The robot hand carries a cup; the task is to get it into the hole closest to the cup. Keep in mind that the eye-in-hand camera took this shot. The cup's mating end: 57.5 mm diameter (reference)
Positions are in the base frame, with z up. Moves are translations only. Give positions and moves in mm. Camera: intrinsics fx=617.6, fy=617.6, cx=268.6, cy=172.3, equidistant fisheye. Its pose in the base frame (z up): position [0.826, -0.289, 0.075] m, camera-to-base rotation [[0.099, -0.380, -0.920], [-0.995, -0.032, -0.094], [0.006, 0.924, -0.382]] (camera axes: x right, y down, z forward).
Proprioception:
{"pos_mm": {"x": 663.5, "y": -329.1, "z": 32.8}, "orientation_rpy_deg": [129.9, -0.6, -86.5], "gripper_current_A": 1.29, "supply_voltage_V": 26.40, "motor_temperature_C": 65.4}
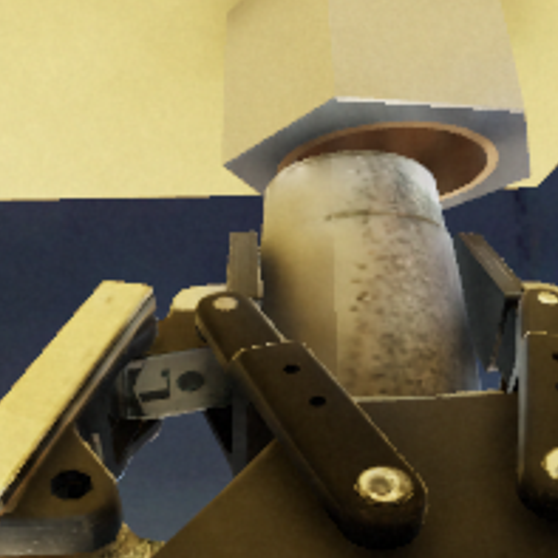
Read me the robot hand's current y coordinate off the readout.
-329.1
